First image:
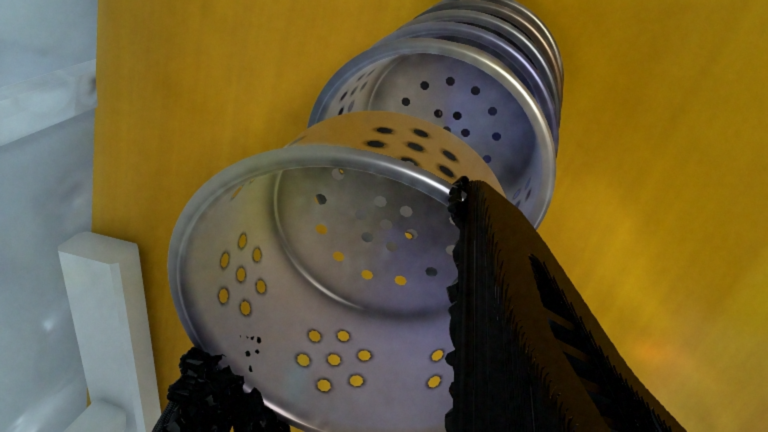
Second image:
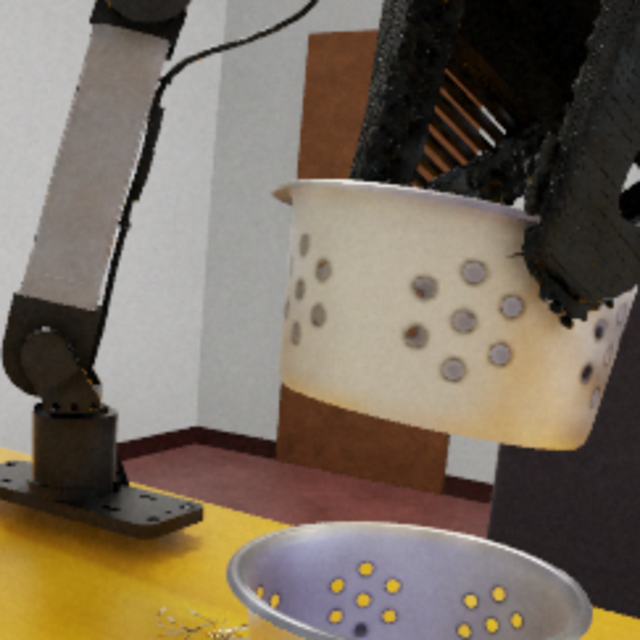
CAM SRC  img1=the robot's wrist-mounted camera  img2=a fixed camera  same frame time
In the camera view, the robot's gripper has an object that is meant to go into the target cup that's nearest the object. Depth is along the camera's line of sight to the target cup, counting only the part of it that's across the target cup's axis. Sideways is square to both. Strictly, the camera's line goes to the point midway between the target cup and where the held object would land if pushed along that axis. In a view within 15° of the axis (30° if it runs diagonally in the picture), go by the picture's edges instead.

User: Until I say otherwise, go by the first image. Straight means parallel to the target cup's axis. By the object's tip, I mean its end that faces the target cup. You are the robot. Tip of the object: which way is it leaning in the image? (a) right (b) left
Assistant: b
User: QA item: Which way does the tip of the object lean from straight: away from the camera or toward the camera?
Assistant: The tip leans 2.9° toward the camera.
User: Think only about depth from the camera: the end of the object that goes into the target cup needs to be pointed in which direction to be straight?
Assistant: Away from the camera
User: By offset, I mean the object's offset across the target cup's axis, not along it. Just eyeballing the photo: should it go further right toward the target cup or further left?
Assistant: It should go further right.
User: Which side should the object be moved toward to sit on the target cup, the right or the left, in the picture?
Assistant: right
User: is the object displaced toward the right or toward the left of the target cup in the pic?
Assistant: toward the left
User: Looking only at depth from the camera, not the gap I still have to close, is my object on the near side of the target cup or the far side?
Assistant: It's on the far side.
